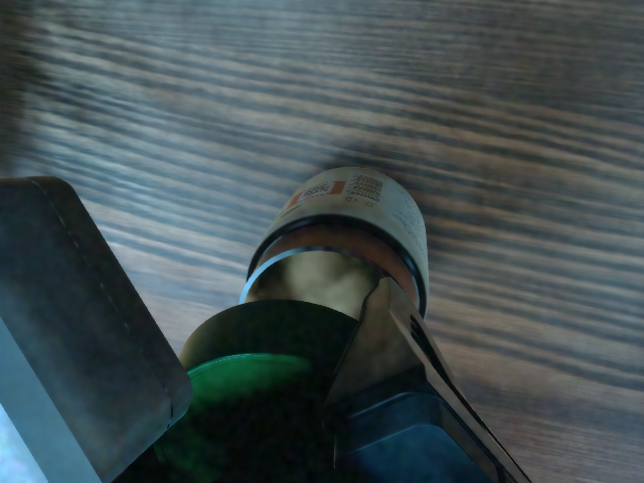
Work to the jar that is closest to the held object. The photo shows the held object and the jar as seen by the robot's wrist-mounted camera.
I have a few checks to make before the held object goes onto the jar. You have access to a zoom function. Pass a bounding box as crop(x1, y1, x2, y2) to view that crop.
crop(140, 133, 490, 483)
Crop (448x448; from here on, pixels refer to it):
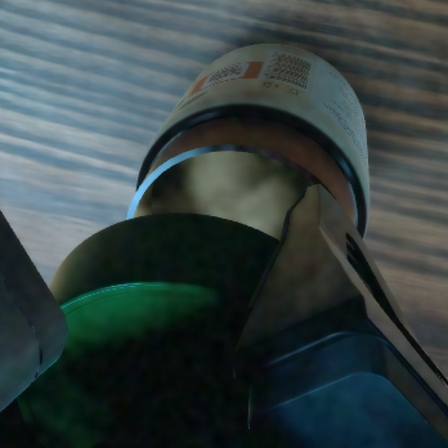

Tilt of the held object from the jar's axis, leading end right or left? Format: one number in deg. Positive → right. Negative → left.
-5

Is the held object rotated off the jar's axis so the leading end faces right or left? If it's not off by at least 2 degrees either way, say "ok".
left

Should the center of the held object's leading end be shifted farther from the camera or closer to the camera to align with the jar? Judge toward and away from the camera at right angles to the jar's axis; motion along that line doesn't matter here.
closer

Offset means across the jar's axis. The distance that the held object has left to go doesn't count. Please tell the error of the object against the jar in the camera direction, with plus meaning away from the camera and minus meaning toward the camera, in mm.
+6.5 mm

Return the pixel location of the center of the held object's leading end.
(193, 337)

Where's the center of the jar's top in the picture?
(236, 251)

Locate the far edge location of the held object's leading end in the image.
(163, 432)

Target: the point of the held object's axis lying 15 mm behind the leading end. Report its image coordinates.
(182, 391)

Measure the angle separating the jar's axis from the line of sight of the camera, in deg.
34

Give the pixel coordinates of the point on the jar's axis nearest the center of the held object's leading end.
(215, 320)

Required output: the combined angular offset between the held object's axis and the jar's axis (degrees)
7
